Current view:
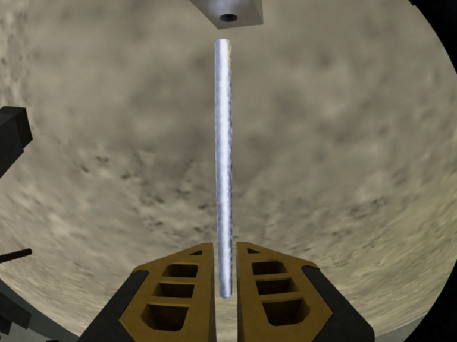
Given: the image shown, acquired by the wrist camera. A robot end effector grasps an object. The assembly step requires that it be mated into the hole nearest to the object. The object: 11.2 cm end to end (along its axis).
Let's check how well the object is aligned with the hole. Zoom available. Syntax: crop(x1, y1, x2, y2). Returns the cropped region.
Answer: crop(130, 0, 270, 140)
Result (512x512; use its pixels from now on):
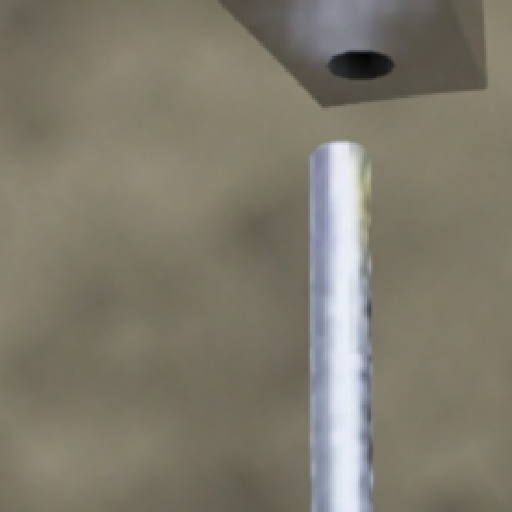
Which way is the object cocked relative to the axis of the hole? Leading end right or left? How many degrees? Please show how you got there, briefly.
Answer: Leading end at (340, 150)
30 mm back along its center line: (341, 428)
If it were straight, that would be at (343, 428)
The difference has a component of 1.1 px left
At about 9.88 px/mm, that's 1.1 / 9.88 = 0.1 mm
Its tail end leans asin(0.1 / 30) = 0° that way
So: 0°
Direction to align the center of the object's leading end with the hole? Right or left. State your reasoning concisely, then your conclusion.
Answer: Leading end at (340, 150), hole at (360, 65)
Gap along the axis ≈ 8.4 mm
Pushed straight in, it lands at (339, 82)
Its miss has a component of 21.3 px left
Scale that way ≈ 9.64 px/mm
Offset = 21.3 / 9.64 = 2.2 mm
So: Right
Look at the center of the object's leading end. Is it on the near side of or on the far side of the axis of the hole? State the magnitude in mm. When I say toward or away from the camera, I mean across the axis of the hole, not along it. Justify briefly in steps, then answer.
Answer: Leading end at (340, 150), hole at (360, 65)
Gap along the axis ≈ 8.4 mm
Pushed straight in, it lands at (339, 82)
Its miss has a component of 16.1 px to the far side
Scale that way ≈ 4.09 px/mm
Offset = 16.1 / 4.09 = 3.9 mm
So: 3.9 mm to the far side
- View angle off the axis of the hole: 62°
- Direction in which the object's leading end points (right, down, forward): [-0.01, -0.98, -0.20]
